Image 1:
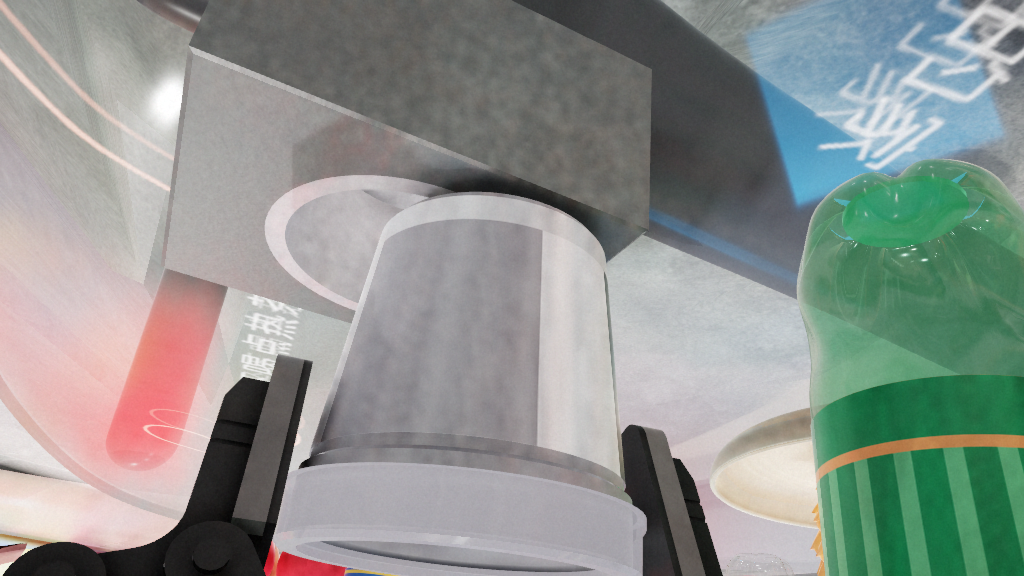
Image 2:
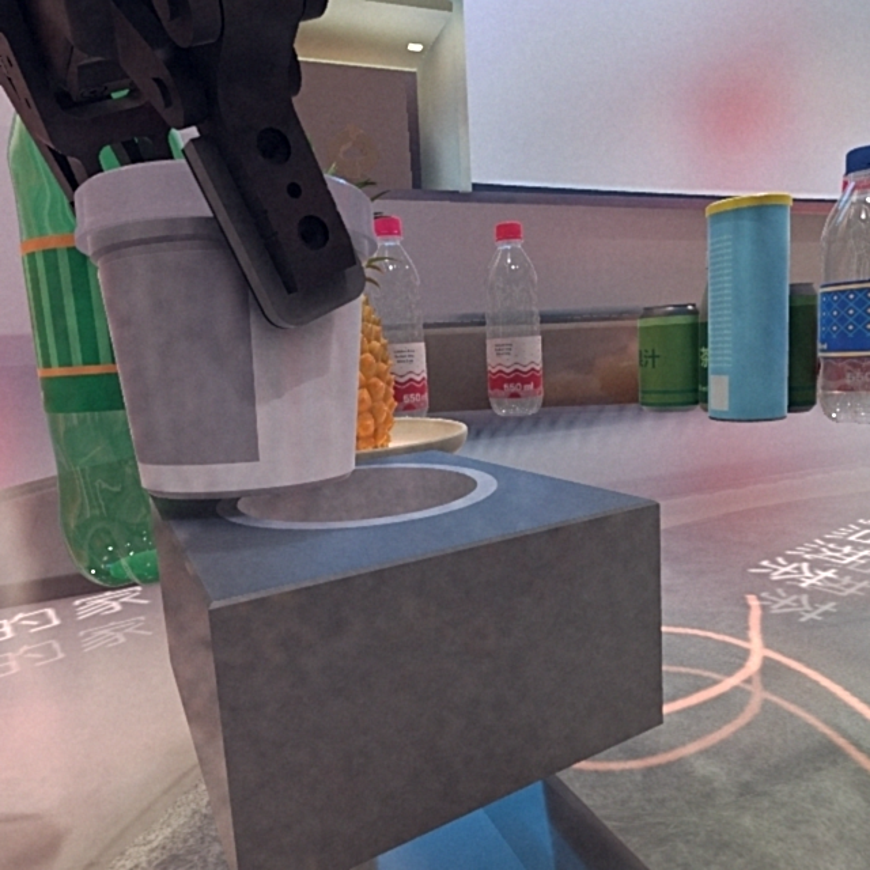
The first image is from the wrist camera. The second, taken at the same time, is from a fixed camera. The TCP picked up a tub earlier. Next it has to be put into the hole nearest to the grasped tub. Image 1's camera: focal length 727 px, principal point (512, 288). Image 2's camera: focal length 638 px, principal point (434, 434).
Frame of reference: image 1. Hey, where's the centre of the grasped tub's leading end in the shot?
(493, 252)
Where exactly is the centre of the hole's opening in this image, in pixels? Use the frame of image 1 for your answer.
(404, 262)
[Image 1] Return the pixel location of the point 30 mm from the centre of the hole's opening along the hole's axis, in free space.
(381, 371)
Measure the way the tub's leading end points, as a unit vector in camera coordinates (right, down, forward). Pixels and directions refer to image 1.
[0.09, -0.89, 0.45]
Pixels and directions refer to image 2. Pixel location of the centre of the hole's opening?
(359, 489)
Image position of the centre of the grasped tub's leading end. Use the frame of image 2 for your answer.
(253, 481)
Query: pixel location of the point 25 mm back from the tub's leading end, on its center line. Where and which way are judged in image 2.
(246, 383)
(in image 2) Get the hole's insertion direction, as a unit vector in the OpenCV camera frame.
[0.06, 0.99, 0.13]
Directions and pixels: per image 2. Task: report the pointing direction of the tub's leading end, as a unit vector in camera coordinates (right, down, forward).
[0.05, 1.00, 0.08]
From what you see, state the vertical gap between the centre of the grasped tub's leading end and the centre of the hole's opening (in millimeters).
3.6
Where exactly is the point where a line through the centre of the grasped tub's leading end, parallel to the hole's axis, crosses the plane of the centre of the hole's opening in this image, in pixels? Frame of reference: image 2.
(254, 494)
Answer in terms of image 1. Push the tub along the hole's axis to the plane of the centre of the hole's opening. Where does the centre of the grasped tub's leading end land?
(495, 239)
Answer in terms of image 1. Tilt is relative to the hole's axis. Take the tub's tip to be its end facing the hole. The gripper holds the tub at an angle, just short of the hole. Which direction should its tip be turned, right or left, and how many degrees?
Right, 2 degrees
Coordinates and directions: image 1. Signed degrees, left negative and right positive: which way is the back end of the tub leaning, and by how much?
+2°
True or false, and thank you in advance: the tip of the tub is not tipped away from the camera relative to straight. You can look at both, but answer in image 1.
True
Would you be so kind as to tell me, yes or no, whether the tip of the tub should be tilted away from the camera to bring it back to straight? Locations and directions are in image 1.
Yes
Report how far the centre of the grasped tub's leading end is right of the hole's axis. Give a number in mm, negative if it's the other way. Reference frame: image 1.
20.6
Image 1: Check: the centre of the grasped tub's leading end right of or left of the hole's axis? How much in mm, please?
20.6 mm right
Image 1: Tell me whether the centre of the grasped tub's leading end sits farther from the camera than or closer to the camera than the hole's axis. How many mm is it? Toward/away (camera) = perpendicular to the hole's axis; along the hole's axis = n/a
18.1 mm closer
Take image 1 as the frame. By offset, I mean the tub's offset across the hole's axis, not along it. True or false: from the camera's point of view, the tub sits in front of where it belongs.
True
